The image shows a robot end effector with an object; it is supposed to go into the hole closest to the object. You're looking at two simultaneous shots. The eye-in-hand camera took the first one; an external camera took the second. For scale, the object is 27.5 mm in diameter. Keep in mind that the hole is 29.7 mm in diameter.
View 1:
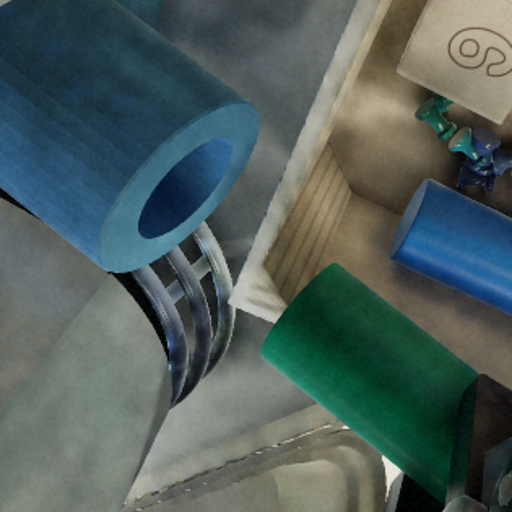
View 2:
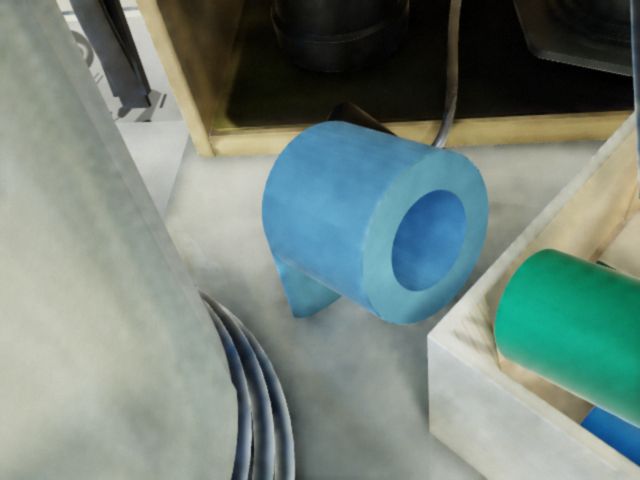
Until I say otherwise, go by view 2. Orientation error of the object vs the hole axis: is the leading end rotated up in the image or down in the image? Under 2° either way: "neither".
neither
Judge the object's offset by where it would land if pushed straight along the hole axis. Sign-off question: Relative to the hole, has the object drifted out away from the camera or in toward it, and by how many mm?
In toward the camera, 5.3 mm
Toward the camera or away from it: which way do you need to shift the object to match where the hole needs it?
Away
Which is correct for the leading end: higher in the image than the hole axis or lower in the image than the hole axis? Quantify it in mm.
Lower, 4.5 mm
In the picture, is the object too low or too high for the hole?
It's too low in the picture.
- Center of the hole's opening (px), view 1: (187, 188)
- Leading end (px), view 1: (298, 307)
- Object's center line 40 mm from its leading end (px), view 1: (432, 413)
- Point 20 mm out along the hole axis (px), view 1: (253, 239)
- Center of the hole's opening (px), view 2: (430, 241)
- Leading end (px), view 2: (531, 304)
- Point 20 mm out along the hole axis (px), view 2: (488, 265)
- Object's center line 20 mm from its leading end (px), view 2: (613, 340)
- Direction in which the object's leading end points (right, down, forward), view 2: [-0.61, -0.29, 0.73]
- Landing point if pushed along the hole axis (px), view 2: (412, 251)
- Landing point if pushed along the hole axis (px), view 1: (175, 211)
